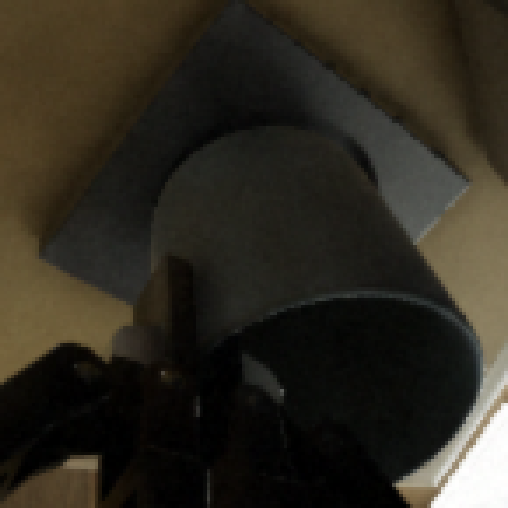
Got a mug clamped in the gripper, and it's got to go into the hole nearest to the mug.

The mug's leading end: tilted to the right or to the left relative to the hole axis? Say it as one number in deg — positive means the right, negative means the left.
1.4
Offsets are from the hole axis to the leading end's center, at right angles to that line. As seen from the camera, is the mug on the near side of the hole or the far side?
near
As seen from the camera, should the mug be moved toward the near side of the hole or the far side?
far
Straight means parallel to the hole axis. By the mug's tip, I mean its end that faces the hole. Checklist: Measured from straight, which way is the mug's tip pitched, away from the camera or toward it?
The tip is pitched 2.6° toward the camera.
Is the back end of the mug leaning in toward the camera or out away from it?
away
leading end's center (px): (263, 225)
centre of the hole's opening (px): (269, 218)
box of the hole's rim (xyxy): [153, 111, 380, 310]
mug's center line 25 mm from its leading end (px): (278, 269)
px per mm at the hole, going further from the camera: 2.3
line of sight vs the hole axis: 33.4°
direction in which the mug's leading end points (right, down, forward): [-0.14, -0.59, 0.79]
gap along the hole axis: 0.0115 m
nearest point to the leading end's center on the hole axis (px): (276, 235)
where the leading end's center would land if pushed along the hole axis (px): (257, 208)
